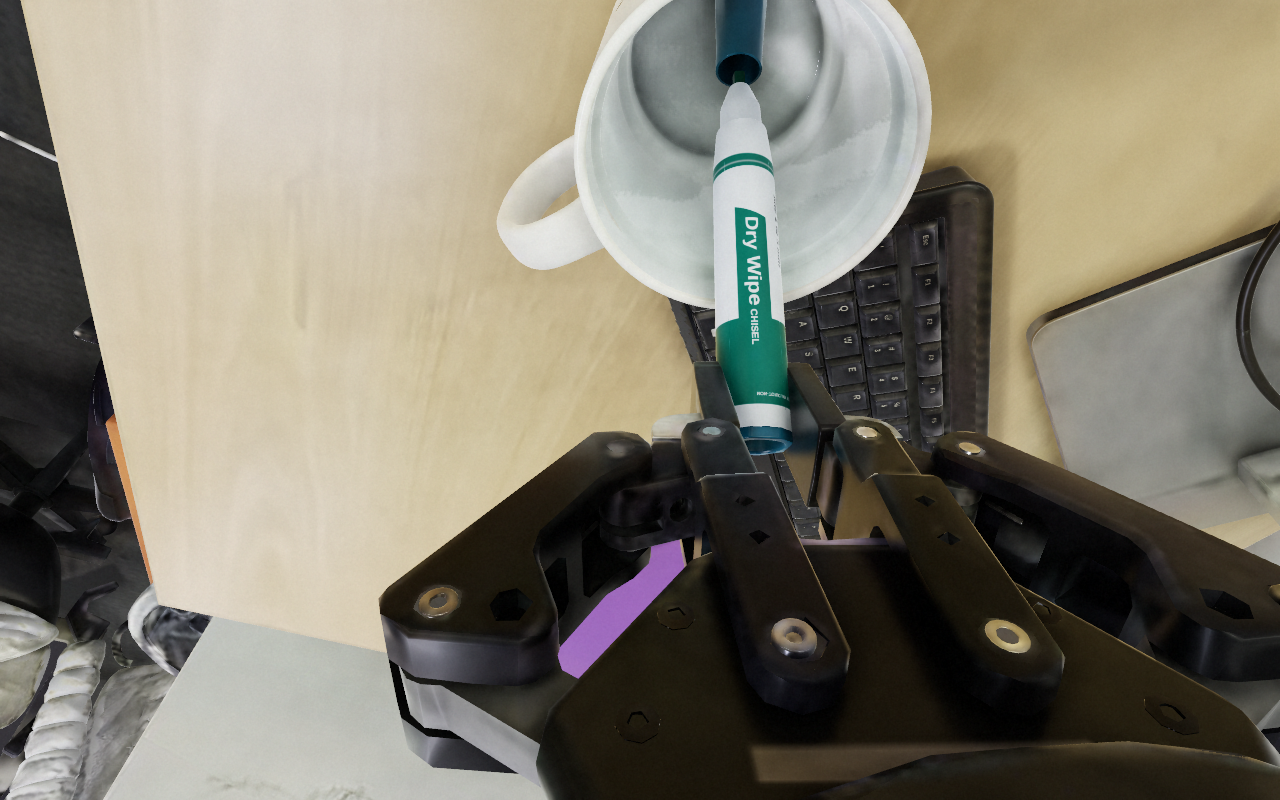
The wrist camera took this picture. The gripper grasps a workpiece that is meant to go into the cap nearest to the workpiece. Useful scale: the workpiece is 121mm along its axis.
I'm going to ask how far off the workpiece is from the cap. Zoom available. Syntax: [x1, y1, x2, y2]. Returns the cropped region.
[670, 40, 780, 150]
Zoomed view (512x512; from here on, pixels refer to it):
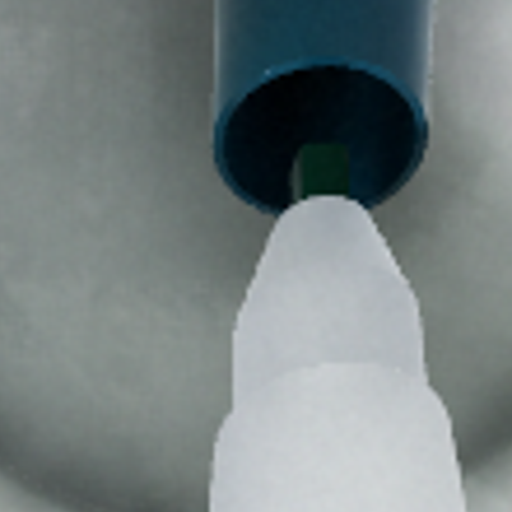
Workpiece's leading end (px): (316, 152)
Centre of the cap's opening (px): (319, 142)
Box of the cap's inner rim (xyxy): [223, 65, 417, 213]
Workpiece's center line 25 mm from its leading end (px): (329, 459)
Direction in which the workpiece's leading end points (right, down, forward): [0.01, -0.95, 0.30]
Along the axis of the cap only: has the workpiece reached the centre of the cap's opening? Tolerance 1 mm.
Yes
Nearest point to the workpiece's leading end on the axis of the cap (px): (319, 150)
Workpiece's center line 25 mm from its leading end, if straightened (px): (305, 468)
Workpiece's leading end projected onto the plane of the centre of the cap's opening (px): (316, 143)
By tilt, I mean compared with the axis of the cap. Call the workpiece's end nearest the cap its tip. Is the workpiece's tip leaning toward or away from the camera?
It's leaning away from the camera.
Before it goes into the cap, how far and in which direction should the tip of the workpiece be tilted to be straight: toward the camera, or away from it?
2° toward the camera
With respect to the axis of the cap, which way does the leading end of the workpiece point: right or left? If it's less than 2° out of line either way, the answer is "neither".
Left
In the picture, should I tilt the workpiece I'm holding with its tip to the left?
No
